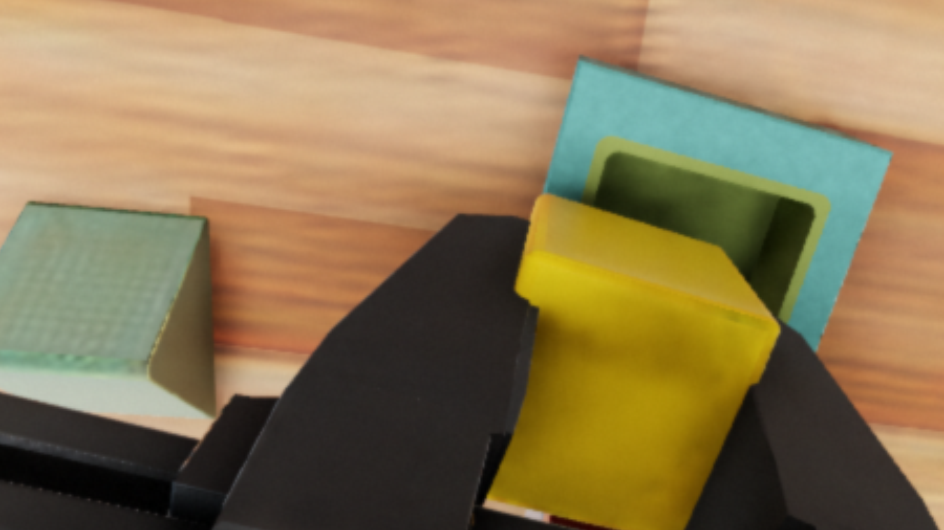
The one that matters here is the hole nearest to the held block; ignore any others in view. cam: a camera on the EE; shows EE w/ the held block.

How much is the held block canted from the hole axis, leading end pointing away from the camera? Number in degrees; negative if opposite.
1

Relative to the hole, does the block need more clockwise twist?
No.

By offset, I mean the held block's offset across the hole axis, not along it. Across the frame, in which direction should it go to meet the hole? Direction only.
right

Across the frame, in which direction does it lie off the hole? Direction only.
left

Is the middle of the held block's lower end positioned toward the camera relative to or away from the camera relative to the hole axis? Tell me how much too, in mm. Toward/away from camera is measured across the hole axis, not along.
0.4 mm away

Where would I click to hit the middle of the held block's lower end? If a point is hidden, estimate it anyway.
(602, 309)

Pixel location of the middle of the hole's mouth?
(682, 280)

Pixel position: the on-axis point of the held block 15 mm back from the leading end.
(608, 353)

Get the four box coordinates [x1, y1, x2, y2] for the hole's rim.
[550, 148, 818, 398]

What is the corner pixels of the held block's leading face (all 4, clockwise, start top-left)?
(539, 189), (726, 247), (660, 417), (481, 370)

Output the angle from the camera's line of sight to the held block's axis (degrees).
22

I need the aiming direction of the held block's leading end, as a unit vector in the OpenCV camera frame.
[-0.09, -0.23, 0.97]

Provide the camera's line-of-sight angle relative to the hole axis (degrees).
23

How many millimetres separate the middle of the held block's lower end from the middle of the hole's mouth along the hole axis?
3.0 mm

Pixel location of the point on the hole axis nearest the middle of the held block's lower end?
(685, 287)
